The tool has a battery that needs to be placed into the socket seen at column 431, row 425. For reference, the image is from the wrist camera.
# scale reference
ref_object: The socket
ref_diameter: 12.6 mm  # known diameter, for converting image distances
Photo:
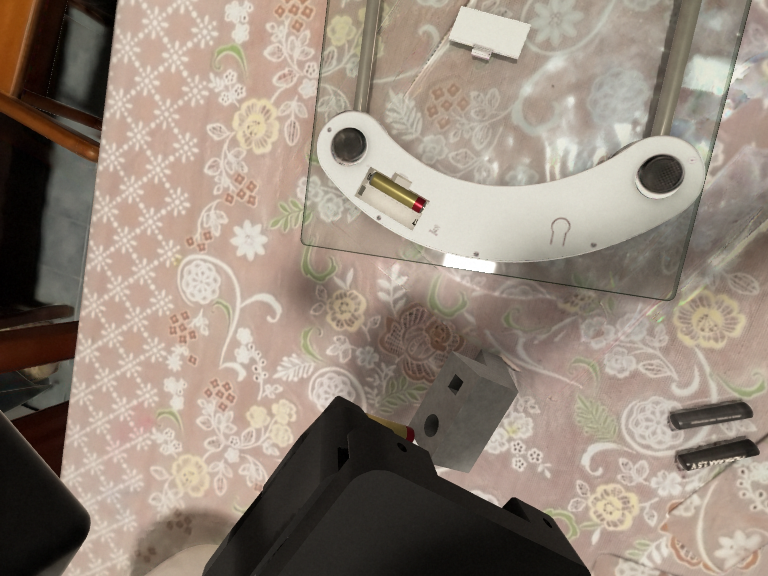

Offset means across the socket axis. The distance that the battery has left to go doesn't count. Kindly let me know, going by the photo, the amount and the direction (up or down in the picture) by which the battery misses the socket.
Down, 9 mm
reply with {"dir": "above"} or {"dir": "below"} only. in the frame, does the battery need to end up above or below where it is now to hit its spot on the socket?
{"dir": "above"}
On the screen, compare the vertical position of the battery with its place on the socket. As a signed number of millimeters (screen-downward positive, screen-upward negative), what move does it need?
-9 mm
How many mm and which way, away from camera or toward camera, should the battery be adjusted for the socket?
6 mm toward the camera.
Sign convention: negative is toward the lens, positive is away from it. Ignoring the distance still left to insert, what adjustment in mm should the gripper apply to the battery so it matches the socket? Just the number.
-6
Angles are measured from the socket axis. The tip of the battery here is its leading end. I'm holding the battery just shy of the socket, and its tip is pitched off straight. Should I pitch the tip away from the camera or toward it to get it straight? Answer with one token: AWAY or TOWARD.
TOWARD
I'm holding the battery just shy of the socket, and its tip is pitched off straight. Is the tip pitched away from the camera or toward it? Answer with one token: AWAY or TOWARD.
AWAY
